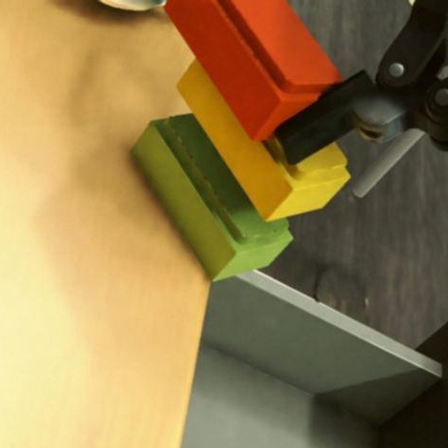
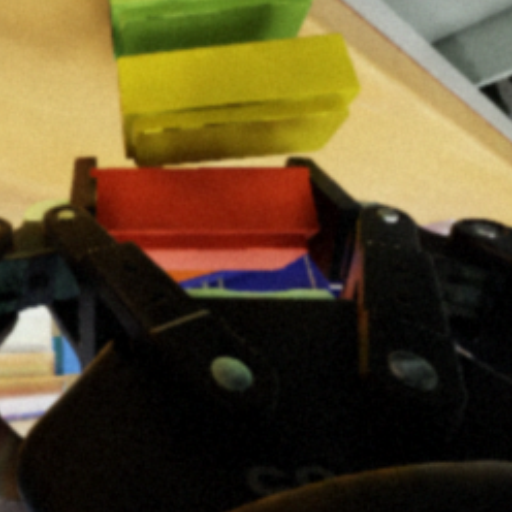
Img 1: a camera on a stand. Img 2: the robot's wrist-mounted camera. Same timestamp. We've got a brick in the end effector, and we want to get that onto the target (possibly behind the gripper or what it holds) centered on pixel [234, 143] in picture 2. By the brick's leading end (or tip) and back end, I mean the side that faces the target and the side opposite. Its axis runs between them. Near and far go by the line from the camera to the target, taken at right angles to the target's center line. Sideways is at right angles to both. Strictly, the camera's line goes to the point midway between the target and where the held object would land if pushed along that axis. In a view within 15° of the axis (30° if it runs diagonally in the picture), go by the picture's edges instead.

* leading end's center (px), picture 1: (239, 71)
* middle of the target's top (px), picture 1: (282, 105)
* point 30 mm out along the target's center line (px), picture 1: (330, 47)
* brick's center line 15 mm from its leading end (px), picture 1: (260, 39)
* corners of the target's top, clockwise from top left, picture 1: (214, 46), (264, 41), (351, 164), (302, 174)
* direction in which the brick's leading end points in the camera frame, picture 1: [-0.45, 0.61, 0.66]
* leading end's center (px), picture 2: (189, 186)
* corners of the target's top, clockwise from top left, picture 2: (134, 132), (355, 110), (321, 151), (134, 169)
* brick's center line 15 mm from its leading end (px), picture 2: (194, 232)
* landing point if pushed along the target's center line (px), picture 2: (186, 169)
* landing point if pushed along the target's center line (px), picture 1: (230, 83)
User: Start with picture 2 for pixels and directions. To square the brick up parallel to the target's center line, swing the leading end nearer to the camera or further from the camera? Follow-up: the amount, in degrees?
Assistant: 1.4 degrees nearer
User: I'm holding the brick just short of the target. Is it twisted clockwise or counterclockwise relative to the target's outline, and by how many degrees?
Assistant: Clockwise, 5.0 degrees.
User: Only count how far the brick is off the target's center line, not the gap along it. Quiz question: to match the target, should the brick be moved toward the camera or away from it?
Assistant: Toward it
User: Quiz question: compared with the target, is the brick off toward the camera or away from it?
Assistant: Away from it
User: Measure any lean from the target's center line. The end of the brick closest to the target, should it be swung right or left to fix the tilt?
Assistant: It should be swung left.
